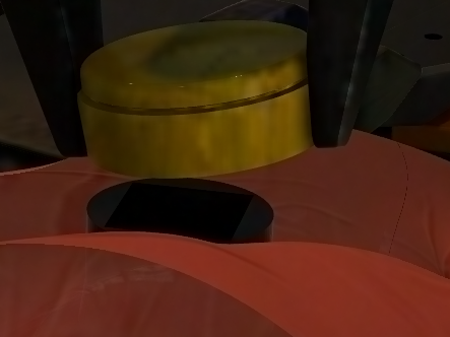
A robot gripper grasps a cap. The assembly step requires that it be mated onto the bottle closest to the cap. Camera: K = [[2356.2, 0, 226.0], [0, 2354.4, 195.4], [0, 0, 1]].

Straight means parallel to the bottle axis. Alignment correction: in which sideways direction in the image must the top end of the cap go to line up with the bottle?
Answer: Right

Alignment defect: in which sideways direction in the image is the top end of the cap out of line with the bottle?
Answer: Left

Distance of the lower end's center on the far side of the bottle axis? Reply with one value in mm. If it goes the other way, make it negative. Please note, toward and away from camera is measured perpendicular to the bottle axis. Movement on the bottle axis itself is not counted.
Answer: -1.0

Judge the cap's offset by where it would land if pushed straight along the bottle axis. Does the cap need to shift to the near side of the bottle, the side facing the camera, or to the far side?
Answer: far

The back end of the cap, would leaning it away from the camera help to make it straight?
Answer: No

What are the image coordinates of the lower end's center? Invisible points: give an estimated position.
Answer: x=207, y=138

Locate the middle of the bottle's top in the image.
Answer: x=180, y=210

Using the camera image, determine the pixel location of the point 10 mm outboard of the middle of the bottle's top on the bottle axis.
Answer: x=182, y=154

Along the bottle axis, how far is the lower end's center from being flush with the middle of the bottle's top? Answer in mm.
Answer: 13.3 mm

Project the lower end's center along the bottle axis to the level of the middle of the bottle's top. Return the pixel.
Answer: x=203, y=213

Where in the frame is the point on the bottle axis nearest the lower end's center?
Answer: x=183, y=135

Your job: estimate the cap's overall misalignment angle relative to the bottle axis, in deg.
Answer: 9 deg
